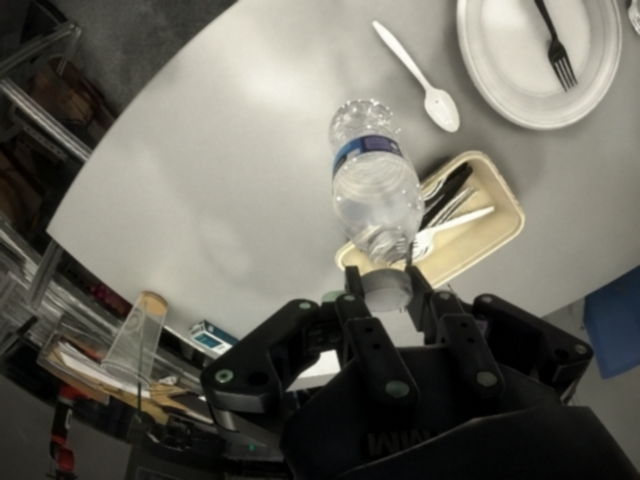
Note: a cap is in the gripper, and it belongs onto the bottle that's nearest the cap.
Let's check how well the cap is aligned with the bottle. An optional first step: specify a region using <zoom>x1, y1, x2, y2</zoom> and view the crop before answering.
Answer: <zoom>320, 200, 440, 320</zoom>
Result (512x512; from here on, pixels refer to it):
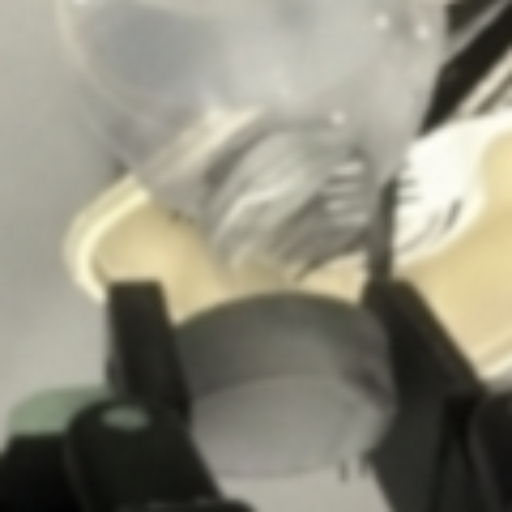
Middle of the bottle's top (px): (298, 248)
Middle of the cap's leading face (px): (269, 348)
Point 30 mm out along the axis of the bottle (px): (331, 438)
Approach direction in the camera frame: [0.03, -0.67, 0.74]
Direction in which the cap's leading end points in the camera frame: [0.01, -0.80, 0.60]
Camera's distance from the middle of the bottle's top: 16.7 cm
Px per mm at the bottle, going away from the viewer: 5.4
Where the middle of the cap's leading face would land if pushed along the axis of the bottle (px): (260, 288)
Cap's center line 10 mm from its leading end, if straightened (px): (278, 411)
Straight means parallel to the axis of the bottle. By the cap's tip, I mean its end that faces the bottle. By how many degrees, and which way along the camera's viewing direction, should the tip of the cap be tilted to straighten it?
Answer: 11° away from the camera
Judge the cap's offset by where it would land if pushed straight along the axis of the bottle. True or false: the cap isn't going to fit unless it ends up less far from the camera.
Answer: True
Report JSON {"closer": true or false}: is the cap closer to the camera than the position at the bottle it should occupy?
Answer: {"closer": false}
